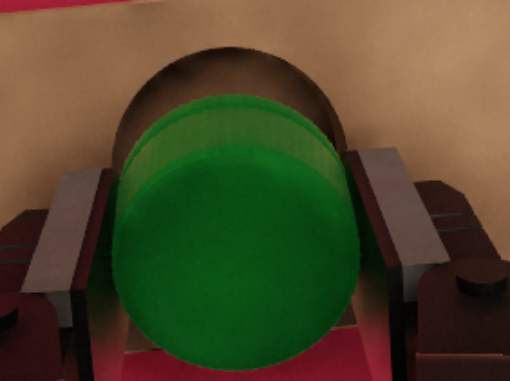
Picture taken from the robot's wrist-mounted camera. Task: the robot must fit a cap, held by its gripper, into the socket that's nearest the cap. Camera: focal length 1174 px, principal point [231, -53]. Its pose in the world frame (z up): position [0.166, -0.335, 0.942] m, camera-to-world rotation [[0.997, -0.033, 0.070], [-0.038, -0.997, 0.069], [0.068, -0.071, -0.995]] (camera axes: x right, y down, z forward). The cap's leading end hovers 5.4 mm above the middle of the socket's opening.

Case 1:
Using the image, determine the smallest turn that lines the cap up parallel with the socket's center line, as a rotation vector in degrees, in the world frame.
[-18, 3, 0]
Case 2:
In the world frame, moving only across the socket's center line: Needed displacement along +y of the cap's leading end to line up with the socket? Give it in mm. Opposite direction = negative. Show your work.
Move right ≈ 0.1 mm, along [1.00, -0.04, 0.00]
Move toward the bottom of the picture ≈ -3.8 mm, along [-0.04, -1.00, 0.00]
y: 0.1 × -0.04 + -3.8 × -1.0 = 3.8 mm
Final answer: 3.8
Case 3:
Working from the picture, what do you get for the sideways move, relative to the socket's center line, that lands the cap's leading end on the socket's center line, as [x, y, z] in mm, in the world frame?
[0.2, 3.8, 0.0]
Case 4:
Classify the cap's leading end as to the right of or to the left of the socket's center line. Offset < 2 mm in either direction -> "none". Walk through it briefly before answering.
Leading end at [233, 199], socket at [230, 166]
Gap along the axis ≈ 5.4 mm
Pushed straight in, it lands at [230, 194]
Its miss has a component of 0.6 px left
Scale that way ≈ 7.28 px/mm
Offset = 0.6 / 7.28 = 0.1 mm
Final answer: none
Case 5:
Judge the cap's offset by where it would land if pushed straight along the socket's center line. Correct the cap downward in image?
No
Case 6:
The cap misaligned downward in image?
Yes
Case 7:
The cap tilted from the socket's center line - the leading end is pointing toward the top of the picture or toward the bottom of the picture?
up
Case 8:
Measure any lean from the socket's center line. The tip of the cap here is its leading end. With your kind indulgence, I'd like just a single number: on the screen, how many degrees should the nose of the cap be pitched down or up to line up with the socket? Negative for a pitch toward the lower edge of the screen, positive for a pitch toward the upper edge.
-18°
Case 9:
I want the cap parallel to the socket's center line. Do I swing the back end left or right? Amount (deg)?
right, 2°
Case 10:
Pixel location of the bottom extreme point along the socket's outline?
[230, 287]
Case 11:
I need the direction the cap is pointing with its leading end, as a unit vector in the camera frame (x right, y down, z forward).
[-0.02, -0.25, 0.97]
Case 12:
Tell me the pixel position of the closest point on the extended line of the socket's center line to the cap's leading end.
[233, 170]
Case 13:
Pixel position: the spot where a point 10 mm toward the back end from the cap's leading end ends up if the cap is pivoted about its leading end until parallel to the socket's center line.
[238, 211]
